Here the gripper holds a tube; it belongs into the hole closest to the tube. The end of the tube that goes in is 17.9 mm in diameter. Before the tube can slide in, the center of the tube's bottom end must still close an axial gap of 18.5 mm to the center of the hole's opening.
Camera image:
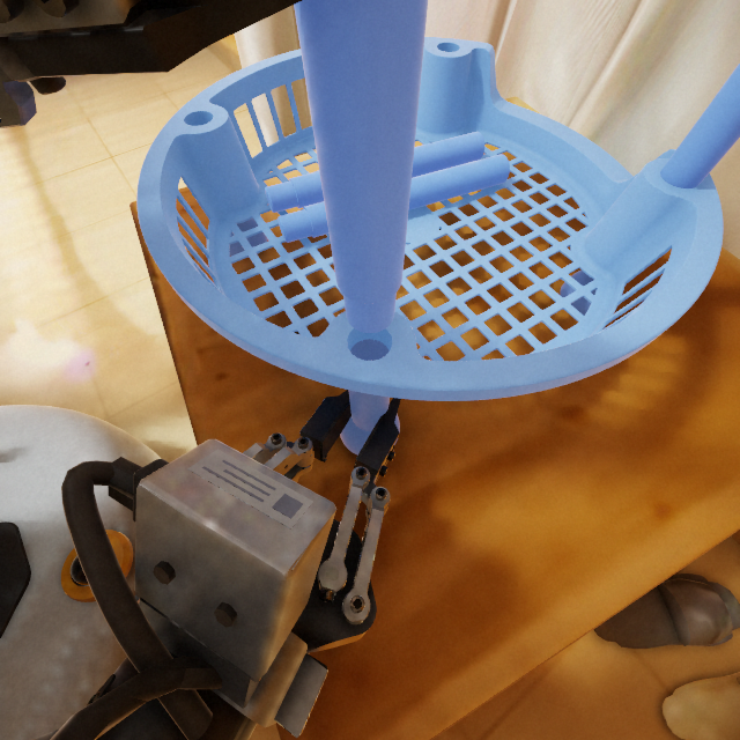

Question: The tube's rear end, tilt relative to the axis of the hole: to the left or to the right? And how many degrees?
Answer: Left, 1 degree
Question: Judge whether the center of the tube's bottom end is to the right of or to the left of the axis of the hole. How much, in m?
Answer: Right, 0.0002 m
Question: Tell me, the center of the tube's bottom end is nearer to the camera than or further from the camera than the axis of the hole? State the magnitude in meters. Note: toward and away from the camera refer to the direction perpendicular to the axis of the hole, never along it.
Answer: Nearer, 0.0005 m
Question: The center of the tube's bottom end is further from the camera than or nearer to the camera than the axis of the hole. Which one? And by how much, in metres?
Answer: Nearer, 0.0005 m
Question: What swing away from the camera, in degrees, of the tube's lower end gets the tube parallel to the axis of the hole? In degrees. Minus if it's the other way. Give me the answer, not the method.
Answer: -3
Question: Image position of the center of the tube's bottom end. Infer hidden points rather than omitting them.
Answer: x=370, y=314
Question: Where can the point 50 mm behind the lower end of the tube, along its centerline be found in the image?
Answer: x=366, y=193
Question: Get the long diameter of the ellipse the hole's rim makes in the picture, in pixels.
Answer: 45 px
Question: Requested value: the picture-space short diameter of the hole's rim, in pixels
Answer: 37 px
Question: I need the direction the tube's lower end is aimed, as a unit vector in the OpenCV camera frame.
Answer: [0.02, 0.45, 0.89]
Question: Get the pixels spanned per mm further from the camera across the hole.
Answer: 2.0
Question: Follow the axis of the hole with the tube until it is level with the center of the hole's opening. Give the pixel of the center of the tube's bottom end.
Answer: x=370, y=342
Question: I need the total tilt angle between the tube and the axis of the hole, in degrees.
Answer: 3 degrees
